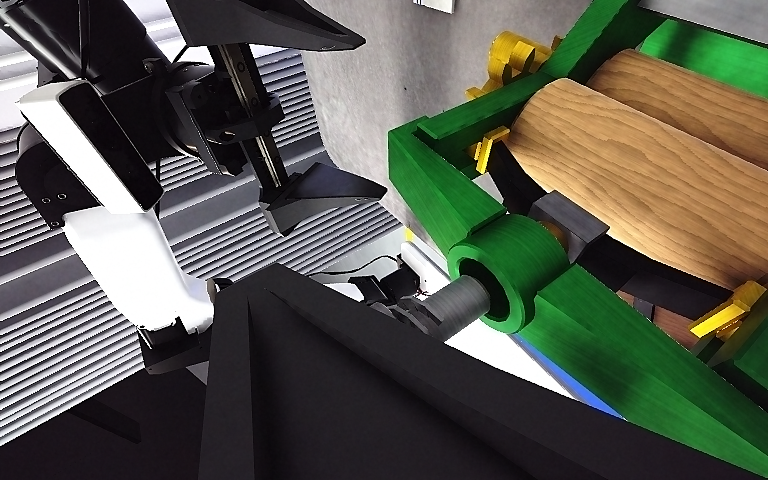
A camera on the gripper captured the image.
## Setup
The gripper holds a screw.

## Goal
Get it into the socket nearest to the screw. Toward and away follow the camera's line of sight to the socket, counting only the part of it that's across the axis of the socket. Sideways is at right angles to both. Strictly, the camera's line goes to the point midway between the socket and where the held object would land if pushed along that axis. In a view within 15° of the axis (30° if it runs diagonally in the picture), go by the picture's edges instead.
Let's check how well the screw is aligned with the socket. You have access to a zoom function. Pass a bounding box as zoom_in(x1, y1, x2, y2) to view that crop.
zoom_in(440, 220, 600, 380)
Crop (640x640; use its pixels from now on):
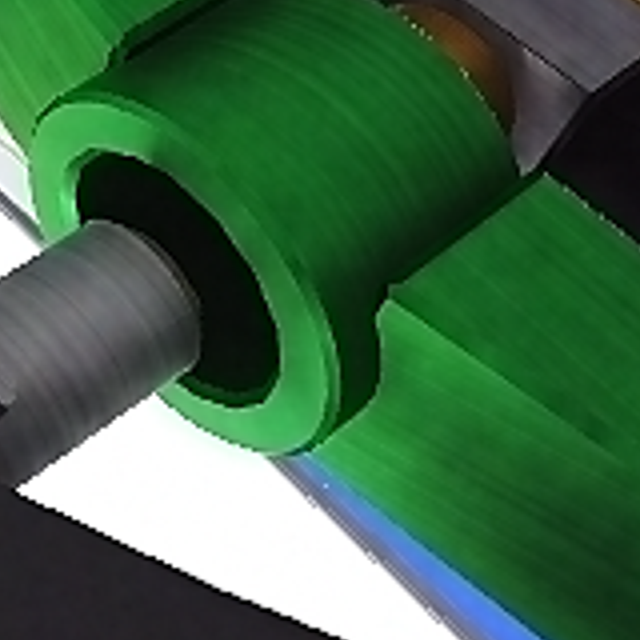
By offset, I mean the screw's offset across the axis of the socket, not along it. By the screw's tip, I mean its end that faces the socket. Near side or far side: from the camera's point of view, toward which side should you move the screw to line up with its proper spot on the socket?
Far side
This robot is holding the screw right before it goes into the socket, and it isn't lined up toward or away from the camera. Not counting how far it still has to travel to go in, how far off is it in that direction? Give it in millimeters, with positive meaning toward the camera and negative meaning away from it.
+2.9 mm
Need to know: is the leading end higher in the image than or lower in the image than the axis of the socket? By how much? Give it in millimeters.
0.1 mm higher
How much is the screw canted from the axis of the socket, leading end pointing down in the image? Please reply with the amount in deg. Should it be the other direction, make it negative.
1
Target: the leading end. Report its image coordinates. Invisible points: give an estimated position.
x=152, y=284
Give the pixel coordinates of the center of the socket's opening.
x=162, y=278
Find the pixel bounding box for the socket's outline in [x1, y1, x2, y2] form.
[66, 156, 273, 401]
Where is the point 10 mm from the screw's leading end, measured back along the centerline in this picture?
x=41, y=358
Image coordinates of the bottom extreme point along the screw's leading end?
x=206, y=357
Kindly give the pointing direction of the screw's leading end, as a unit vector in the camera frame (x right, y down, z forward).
[0.83, -0.45, 0.32]
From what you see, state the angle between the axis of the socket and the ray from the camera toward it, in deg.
61
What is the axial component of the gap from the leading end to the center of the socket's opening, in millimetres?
2.5
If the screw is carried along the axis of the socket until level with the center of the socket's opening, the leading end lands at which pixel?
x=178, y=266
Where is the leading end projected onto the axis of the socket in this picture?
x=137, y=295
